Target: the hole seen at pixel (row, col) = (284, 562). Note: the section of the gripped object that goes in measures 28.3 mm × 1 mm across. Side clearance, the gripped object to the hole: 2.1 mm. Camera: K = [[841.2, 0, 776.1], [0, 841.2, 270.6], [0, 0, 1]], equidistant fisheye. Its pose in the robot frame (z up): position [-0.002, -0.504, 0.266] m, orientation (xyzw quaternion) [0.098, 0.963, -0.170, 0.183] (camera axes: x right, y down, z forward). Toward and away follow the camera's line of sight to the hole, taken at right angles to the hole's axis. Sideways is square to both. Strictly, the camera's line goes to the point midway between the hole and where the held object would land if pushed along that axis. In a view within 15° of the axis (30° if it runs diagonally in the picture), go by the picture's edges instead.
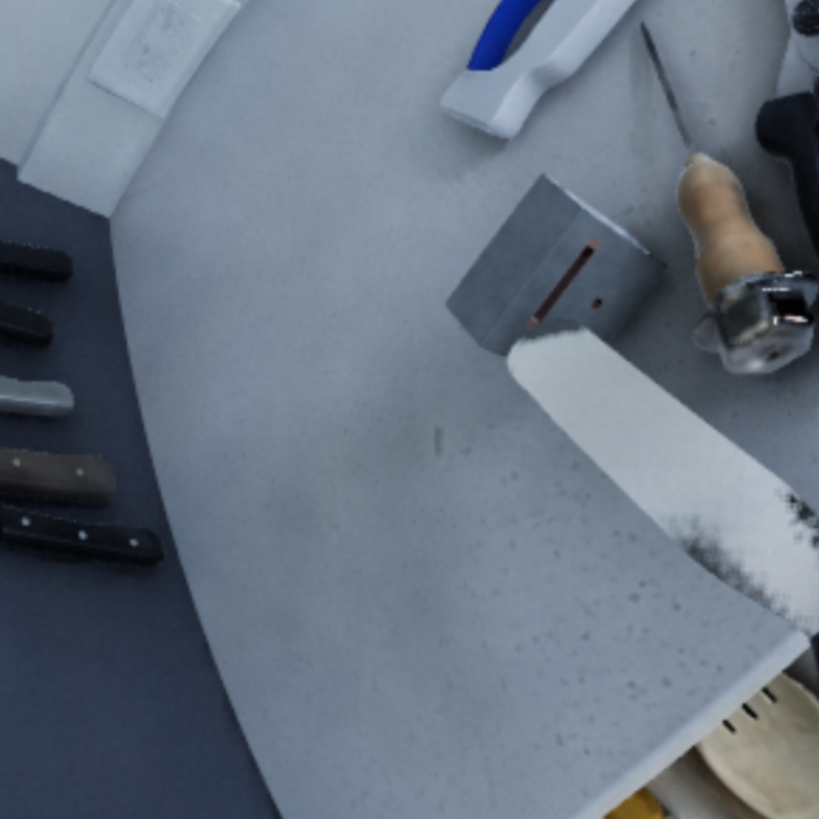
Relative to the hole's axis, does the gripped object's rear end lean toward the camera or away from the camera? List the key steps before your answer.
If it were straight, the gripped object would be seen about 51° from end-on
It's seen about 38° from end-on
Its rear end leans 51 - 38 = 13° toward the camera, so its leading end points away from the camera
Answer: Toward

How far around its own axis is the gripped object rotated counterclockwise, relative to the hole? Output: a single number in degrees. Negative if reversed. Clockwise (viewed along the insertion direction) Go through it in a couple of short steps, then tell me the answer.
Across its leading end, its midline runs from (510, 347) to (546, 319)
Matched to the hole, that would run from (516, 352) to (540, 314)
So it's rolled about 26° clockwise
Answer: -26

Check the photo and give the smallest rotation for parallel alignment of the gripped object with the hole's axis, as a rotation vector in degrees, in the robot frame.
[-9, -8, -7]

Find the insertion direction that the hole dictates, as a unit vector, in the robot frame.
[0.66, -0.75, 0.00]

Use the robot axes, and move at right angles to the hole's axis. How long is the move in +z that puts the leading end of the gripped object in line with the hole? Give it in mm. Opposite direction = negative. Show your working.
Move down in the image ≈ -19.9 mm, along [0.73, 0.64, 0.26]
Move away from the camera ≈ 3.9 mm, along [0.19, 0.17, -0.97]
z: -19.9 × 0.26 + 3.9 × -0.97 = -9.0 mm
Answer: -9.0

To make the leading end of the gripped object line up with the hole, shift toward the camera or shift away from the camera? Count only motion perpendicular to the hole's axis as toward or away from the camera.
Away

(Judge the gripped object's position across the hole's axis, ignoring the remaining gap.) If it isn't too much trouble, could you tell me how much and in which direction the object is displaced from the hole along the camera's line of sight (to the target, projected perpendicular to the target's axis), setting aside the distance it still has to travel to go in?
3.9 mm toward the camera

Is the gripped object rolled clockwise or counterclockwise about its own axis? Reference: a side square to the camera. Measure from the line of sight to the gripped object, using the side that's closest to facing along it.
Clockwise

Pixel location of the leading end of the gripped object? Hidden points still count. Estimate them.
(528, 333)

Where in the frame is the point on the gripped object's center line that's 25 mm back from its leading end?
(565, 366)

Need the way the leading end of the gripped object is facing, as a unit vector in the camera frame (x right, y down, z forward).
[-0.67, -0.36, 0.65]

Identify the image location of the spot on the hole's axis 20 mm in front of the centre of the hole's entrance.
(596, 317)

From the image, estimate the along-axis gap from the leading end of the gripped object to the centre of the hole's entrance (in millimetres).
7.6

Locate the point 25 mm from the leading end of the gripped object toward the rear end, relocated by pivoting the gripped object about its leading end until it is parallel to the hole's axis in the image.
(570, 378)

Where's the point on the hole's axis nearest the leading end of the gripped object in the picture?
(575, 297)

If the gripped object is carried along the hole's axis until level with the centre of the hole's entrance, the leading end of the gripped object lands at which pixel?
(516, 320)
